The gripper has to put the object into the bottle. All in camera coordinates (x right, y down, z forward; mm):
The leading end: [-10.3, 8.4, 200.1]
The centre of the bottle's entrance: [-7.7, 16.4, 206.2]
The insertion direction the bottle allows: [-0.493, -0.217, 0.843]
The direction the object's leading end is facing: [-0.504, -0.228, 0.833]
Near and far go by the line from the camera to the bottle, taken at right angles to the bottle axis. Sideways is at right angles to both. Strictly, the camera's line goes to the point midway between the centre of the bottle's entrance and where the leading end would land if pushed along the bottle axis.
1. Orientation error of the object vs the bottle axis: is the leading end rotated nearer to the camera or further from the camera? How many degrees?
1.0° nearer
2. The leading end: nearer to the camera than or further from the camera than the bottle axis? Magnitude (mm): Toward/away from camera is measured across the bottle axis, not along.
8.8 mm nearer
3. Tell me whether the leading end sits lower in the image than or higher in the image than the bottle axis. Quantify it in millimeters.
5.1 mm higher
